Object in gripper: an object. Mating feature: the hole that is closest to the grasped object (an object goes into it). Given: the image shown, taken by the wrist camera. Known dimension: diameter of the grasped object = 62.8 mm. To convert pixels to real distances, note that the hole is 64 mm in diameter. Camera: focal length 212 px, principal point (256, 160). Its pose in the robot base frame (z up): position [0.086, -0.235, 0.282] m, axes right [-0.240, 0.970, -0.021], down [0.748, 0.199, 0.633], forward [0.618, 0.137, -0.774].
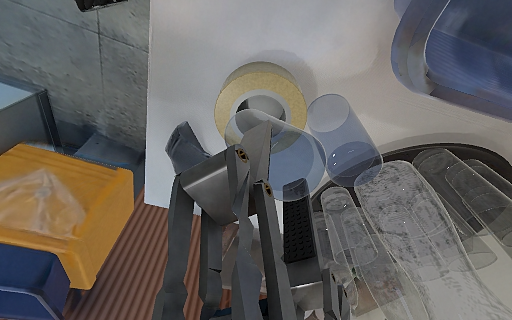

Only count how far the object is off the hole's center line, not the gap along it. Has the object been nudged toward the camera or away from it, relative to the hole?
Away from it

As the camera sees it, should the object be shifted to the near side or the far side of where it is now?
the near side

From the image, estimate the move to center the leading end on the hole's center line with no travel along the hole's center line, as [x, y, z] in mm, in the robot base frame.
[-12.2, 10.3, 0.0]

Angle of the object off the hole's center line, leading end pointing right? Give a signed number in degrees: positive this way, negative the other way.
-17

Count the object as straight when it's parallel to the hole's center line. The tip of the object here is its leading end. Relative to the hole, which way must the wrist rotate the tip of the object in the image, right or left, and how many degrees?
Right, 17 degrees

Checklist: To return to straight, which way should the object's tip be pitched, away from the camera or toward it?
The tip should be pitched 21° toward the camera.

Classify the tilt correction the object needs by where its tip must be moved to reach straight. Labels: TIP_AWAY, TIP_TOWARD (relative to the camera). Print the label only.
TIP_TOWARD

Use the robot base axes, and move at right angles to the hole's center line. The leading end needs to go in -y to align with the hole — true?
no

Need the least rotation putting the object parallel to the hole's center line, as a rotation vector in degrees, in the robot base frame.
[13, 24, 0]
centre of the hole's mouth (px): (260, 119)
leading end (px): (249, 135)
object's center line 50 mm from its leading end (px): (263, 145)
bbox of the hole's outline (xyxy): [235, 95, 285, 140]
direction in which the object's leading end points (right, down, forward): [-0.29, -0.31, 0.91]
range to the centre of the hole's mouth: 27.5 cm
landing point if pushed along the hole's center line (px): (250, 125)
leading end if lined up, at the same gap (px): (260, 128)
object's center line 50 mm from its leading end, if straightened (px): (247, 161)
